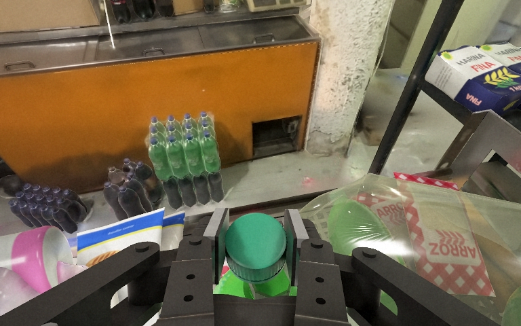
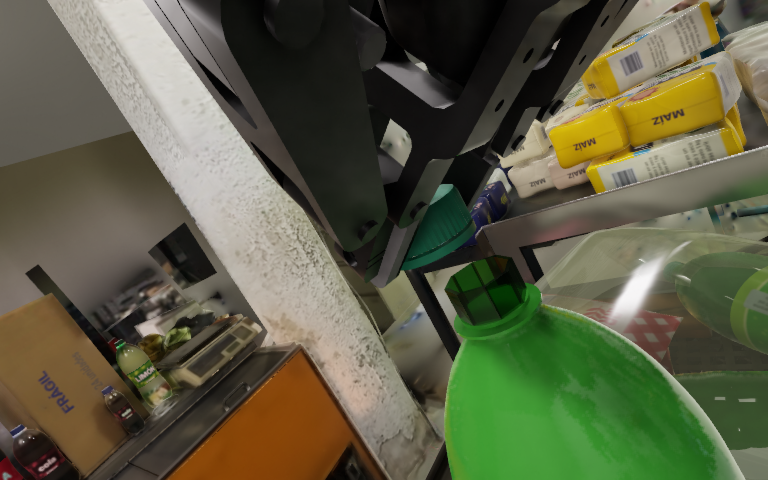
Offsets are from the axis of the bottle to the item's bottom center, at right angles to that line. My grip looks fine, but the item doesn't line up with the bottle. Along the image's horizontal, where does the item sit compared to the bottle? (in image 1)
To the left of it.

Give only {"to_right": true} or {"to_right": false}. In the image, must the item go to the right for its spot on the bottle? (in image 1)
{"to_right": true}

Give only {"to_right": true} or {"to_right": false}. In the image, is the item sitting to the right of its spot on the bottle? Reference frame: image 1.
{"to_right": false}

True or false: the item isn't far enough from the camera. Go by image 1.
False

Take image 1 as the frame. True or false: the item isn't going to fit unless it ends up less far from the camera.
True

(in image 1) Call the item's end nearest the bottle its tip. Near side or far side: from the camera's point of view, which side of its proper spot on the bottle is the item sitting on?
Far side
